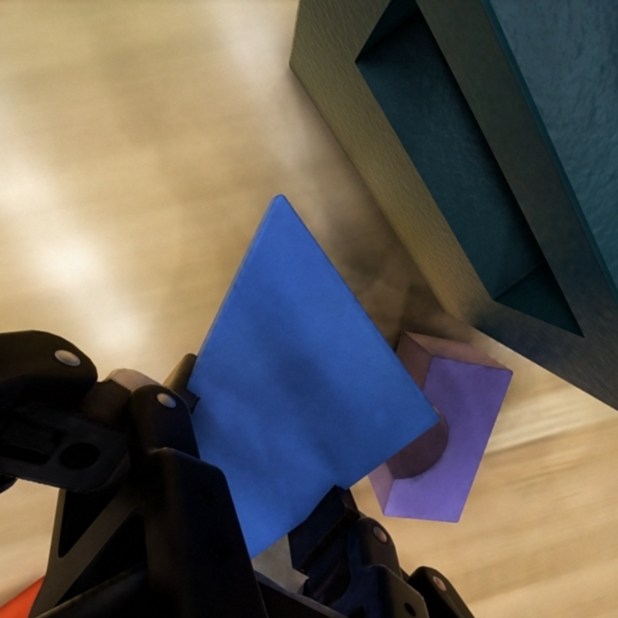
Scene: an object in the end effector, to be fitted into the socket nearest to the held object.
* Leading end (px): [355, 304]
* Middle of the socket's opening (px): [462, 191]
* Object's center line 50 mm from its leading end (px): [219, 405]
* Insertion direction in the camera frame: [0.80, -0.60, -0.06]
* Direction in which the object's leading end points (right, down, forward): [0.80, -0.60, -0.03]
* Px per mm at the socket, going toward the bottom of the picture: 4.3
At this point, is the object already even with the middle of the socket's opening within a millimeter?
No
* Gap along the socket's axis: 34.8 mm
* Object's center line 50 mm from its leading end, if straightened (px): [220, 404]
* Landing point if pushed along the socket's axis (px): [452, 231]
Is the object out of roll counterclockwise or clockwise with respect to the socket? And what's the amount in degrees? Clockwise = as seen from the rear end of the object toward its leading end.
Clockwise, 1°
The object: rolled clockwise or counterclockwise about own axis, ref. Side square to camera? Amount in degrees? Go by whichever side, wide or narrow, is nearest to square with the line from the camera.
Clockwise, 18°
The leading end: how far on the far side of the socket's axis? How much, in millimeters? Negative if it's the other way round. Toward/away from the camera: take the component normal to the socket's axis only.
22.3
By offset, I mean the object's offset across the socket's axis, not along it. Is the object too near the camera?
No
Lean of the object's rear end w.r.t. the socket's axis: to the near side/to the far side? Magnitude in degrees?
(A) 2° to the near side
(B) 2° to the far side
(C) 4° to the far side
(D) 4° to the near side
A
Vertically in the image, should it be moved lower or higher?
Higher
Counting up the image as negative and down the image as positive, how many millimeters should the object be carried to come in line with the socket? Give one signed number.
-6.6 mm
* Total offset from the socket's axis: 23.2 mm
